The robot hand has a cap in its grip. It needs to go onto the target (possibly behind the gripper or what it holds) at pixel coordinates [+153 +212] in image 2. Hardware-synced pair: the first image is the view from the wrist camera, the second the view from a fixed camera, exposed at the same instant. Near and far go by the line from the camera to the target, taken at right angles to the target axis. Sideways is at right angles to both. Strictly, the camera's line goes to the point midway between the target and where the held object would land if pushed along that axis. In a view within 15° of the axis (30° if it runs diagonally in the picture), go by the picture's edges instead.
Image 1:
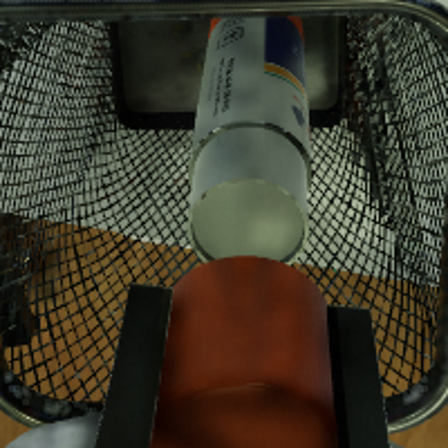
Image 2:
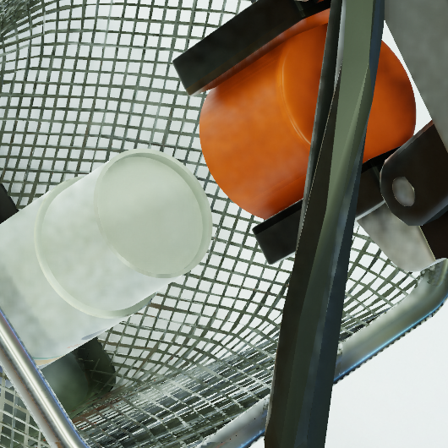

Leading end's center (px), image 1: (246, 323)
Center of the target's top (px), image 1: (247, 229)
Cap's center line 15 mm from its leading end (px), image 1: (243, 395)
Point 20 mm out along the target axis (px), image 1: (244, 299)
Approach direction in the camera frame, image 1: [0.03, -0.42, 0.91]
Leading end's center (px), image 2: (268, 145)
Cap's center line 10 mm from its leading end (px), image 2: (300, 125)
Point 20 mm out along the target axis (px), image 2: (211, 176)
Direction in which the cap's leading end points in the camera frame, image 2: [-0.49, 0.32, 0.81]
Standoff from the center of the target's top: 31.5 mm
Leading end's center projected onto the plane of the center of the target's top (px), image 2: (175, 203)
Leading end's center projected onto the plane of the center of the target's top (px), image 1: (250, 208)
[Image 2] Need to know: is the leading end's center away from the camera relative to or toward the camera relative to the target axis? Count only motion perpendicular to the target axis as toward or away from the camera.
Away
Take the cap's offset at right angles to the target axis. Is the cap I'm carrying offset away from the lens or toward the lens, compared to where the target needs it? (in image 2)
It's offset away from the lens.
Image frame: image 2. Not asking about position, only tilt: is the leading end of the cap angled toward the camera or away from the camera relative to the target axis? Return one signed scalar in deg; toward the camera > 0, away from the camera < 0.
0
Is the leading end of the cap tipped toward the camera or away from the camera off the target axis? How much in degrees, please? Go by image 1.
0 degrees
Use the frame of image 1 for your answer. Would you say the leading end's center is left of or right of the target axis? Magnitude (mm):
0.4 mm right
